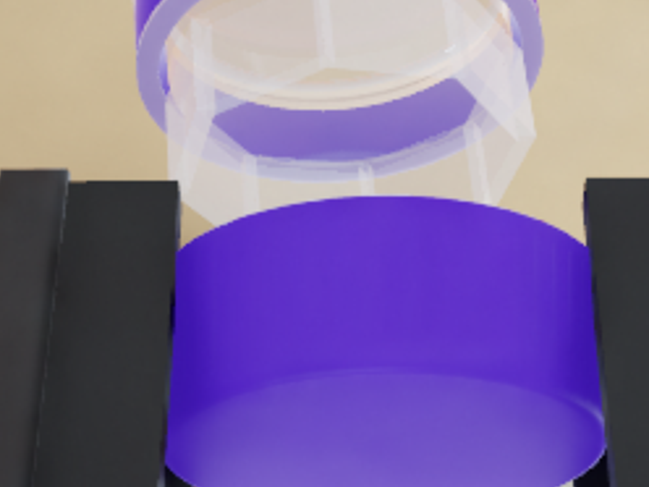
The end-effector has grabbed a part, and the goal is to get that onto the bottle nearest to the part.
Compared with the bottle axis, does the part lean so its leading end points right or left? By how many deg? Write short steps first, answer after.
Leading end at (382, 297)
10 mm back along its center line: (384, 429)
If it were straight, that would be at (396, 423)
The difference has a component of 12.5 px left
At about 14.48 px/mm, that's 12.5 / 14.48 = 0.9 mm
Its tail end leans asin(0.9 / 10) = 5° that way, so its leading end points right
Final answer: 5° right

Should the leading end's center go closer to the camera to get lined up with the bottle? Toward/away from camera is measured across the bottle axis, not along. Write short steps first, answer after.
Leading end at (382, 297), bottle at (352, 164)
Gap along the axis ≈ 11.0 mm
Pushed straight on, it lands at (368, 170)
Its miss has a component of 7.6 px farther from the camera
Scale that way ≈ 7.45 px/mm
Offset = 7.6 / 7.45 = 1.0 mm
Final answer: yes

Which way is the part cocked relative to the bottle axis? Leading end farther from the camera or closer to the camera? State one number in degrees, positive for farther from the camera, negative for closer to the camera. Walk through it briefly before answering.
Leading end at (382, 297)
10 mm back along its center line: (384, 429)
If it were straight, that would be at (396, 423)
The difference has a component of 5.9 px farther from the camera
At about 6.4 px/mm, that's 5.9 / 6.4 = 0.9 mm
Its tail end leans asin(0.9 / 10) = 5° that way, so its leading end points closer to the camera
Final answer: -5
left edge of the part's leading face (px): (154, 304)
